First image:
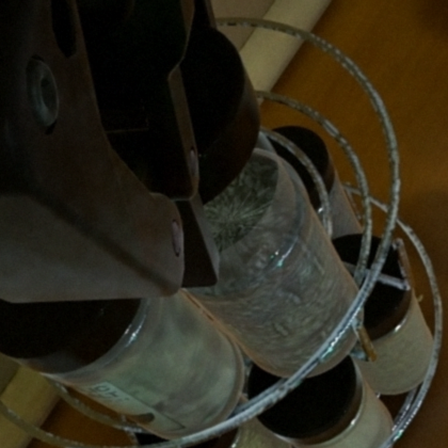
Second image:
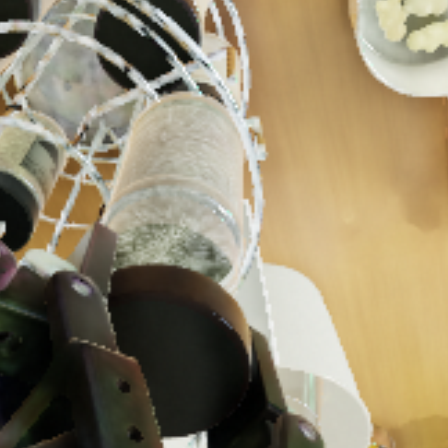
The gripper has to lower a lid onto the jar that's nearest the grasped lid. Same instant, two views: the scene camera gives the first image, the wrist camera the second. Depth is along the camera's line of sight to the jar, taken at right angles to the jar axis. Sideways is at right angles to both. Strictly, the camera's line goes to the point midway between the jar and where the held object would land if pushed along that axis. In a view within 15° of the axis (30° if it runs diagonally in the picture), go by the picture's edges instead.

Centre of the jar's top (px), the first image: x=223, y=216
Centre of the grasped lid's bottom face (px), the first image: x=162, y=138
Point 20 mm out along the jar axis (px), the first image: x=191, y=174
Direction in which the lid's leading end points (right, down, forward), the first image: [0.31, 0.43, 0.85]
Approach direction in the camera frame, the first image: [0.38, 0.38, 0.84]
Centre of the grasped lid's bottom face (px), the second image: x=159, y=339
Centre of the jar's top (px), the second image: x=169, y=255
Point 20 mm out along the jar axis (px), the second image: x=162, y=297
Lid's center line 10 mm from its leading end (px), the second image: x=155, y=365
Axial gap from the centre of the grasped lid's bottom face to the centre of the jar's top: 36.2 mm
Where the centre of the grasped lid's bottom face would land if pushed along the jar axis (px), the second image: x=172, y=256
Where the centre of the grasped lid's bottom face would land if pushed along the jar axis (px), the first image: x=223, y=219
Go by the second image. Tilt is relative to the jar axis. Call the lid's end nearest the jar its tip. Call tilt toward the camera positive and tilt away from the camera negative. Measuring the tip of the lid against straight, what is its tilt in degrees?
-5°
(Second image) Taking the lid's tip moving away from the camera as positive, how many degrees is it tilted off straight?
5°
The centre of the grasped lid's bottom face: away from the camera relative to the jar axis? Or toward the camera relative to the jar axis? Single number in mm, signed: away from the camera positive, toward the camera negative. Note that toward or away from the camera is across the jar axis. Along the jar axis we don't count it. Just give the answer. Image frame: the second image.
+0.2
